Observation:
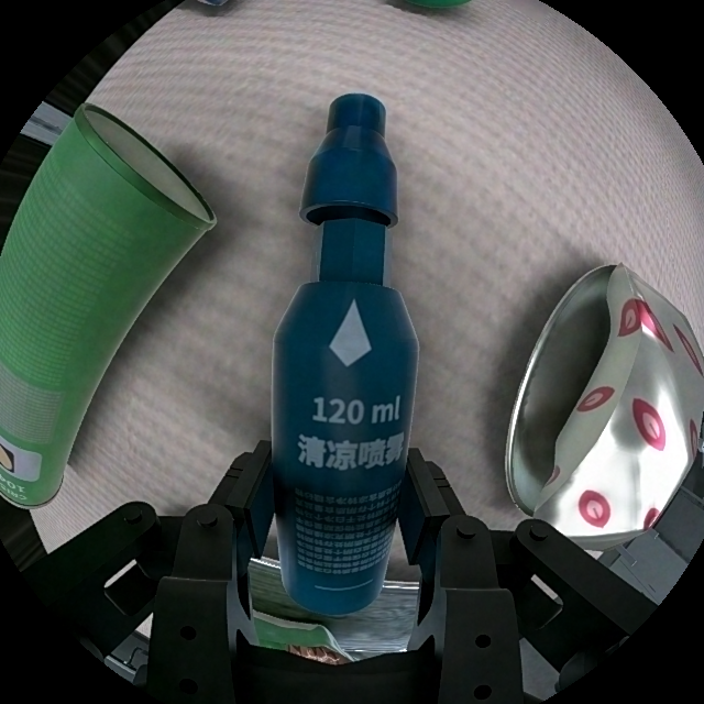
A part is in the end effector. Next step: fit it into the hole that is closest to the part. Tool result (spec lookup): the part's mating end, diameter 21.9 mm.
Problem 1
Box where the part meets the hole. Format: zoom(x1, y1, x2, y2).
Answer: zoom(150, 170, 480, 500)
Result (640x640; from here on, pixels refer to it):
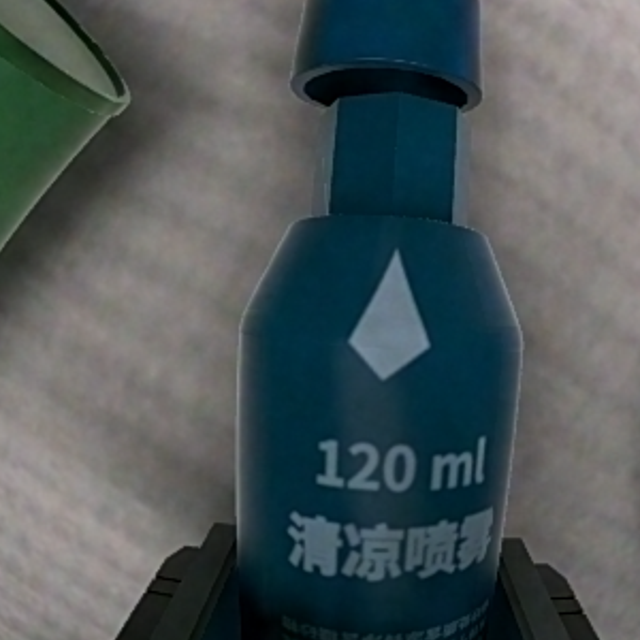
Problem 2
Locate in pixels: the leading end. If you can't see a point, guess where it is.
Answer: (395, 121)
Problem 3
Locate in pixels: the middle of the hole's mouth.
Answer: (385, 95)
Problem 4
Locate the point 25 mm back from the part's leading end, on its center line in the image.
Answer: (384, 279)
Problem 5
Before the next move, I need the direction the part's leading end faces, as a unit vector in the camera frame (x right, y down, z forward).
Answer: [0.07, -0.99, -0.08]
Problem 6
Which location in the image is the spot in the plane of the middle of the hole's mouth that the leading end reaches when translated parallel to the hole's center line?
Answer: (397, 100)
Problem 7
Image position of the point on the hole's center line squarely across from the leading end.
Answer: (384, 116)
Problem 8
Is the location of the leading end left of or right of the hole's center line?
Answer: right
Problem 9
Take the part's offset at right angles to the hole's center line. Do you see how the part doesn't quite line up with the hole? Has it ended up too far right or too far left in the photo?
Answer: It's ended up too far right.
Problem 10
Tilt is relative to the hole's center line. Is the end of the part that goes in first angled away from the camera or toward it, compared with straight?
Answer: away
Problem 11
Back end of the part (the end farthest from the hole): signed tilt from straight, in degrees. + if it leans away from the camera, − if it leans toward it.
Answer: -6°
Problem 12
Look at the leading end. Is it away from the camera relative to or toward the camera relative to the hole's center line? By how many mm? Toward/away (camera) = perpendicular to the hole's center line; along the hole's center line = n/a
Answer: away, 2 mm
